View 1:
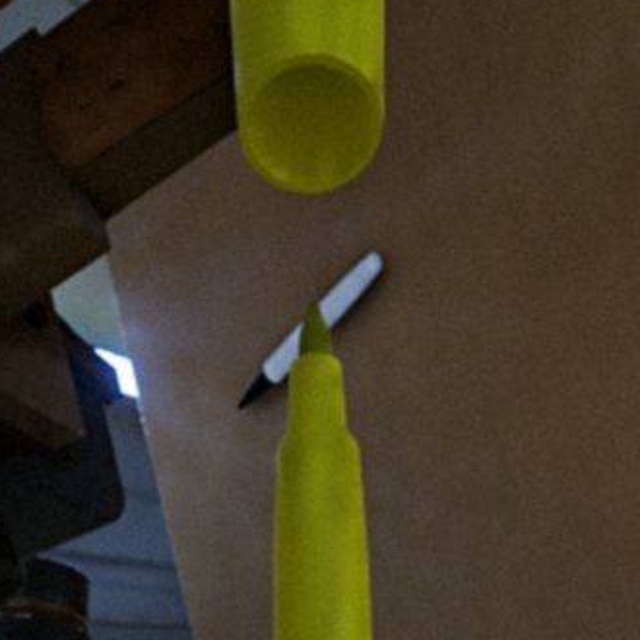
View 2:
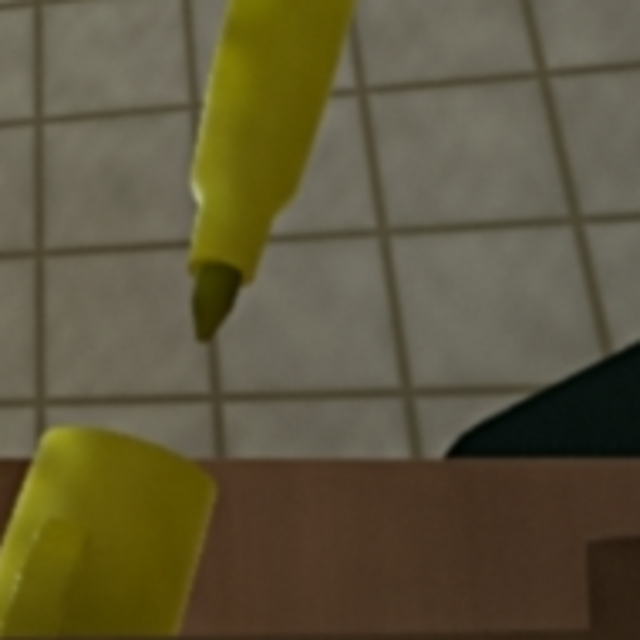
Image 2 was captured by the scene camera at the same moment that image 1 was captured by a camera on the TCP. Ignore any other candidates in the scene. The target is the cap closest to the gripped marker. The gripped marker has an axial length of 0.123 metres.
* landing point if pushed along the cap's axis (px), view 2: (157, 484)
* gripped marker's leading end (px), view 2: (202, 340)
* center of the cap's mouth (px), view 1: (310, 131)
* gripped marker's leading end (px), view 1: (313, 305)
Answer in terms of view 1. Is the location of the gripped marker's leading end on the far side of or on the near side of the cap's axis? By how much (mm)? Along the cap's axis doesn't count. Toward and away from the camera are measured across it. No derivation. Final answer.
far side, 3.2 mm
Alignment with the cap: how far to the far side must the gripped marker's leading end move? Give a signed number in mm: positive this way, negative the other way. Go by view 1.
-3.2
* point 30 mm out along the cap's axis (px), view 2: (233, 136)
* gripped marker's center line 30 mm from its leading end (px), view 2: (284, 25)
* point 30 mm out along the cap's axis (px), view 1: (320, 480)
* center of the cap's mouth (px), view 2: (126, 466)
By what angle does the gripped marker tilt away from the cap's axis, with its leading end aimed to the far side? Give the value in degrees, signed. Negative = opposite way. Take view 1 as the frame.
3
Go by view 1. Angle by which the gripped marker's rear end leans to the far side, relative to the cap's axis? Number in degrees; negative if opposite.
-3
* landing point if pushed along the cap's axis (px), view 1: (309, 163)
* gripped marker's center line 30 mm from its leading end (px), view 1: (321, 612)
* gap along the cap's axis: 12.5 mm
